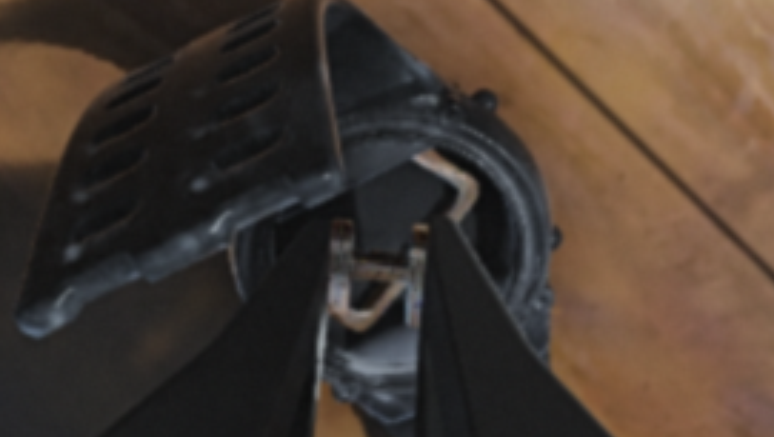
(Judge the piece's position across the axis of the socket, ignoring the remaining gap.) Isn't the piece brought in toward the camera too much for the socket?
Yes
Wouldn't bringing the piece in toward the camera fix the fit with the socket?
No
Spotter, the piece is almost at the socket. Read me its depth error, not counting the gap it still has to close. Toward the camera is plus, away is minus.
+4 mm
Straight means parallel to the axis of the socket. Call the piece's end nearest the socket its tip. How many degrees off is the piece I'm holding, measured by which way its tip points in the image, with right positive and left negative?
7°
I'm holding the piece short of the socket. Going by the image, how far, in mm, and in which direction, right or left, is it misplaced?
2 mm, left
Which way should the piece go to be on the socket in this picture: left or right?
right
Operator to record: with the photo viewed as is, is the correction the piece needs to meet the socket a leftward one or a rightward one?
Rightward
